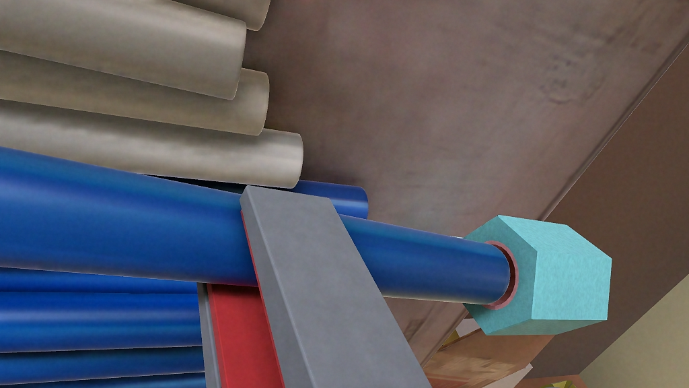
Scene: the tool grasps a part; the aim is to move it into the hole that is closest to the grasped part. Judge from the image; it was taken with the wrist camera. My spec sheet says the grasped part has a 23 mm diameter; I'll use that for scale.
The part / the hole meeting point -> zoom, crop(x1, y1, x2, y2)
crop(350, 148, 590, 388)
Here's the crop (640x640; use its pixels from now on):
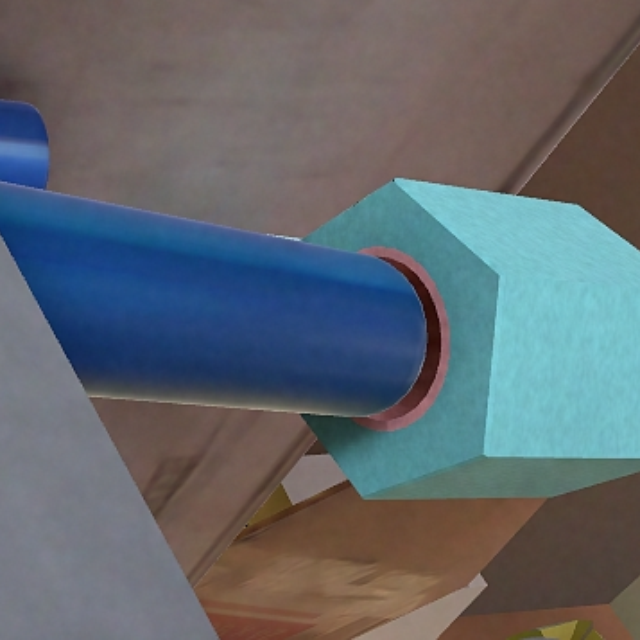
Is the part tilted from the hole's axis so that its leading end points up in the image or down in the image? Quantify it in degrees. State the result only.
Down, 3°
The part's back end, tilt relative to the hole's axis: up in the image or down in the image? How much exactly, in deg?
Up, 3°
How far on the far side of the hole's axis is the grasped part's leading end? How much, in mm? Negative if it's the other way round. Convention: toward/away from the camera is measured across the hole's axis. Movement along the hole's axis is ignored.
-1.8
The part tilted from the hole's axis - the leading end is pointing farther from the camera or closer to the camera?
Farther
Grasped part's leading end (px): (359, 334)
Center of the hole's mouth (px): (377, 337)
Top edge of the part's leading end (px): (362, 254)
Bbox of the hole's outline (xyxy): [320, 256, 441, 420]
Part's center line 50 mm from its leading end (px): (91, 297)
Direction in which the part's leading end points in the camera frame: [0.83, 0.19, 0.53]
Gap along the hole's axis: 5.1 mm
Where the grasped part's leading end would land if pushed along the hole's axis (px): (386, 336)
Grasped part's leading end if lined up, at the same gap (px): (350, 335)
